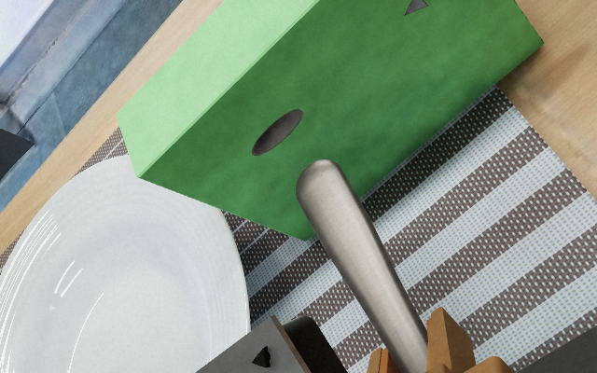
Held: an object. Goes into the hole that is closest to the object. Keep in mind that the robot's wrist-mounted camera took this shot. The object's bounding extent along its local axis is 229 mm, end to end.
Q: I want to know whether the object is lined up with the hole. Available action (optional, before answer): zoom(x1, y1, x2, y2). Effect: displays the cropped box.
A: zoom(190, 60, 470, 340)
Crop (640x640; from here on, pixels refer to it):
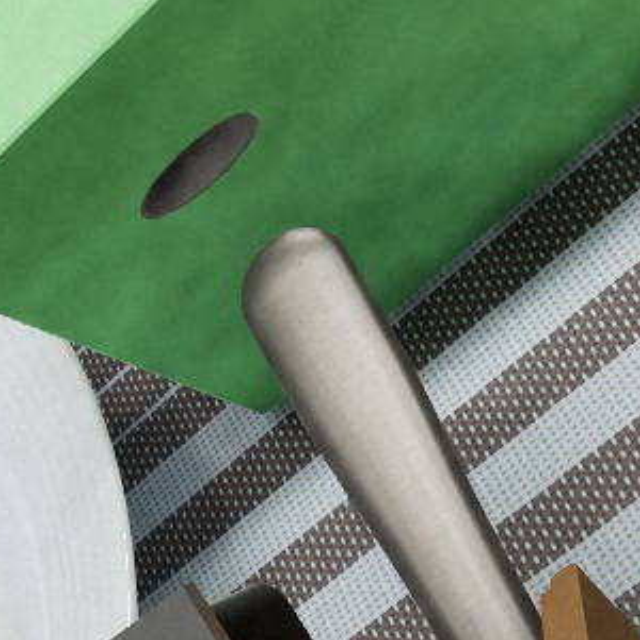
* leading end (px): [271, 242]
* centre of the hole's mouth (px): [198, 167]
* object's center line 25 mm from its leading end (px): [345, 376]
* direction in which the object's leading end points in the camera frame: [-0.42, -0.79, 0.45]
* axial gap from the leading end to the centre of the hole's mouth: 17 mm
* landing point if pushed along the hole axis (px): [230, 167]
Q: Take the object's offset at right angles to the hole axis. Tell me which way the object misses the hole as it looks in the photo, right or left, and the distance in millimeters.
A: Right, 4 millimeters
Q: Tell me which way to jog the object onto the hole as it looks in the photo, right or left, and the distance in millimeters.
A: Left, 4 millimeters
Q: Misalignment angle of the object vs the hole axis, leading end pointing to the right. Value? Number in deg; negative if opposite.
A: 0
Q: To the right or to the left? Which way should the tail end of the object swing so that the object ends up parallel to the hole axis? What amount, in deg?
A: 0 degrees
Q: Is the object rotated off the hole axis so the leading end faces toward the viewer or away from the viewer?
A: toward
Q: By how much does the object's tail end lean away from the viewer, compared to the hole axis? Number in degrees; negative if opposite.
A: 8
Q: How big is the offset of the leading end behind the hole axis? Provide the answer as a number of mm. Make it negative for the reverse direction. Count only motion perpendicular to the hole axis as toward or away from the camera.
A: 4
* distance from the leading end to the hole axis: 6 mm
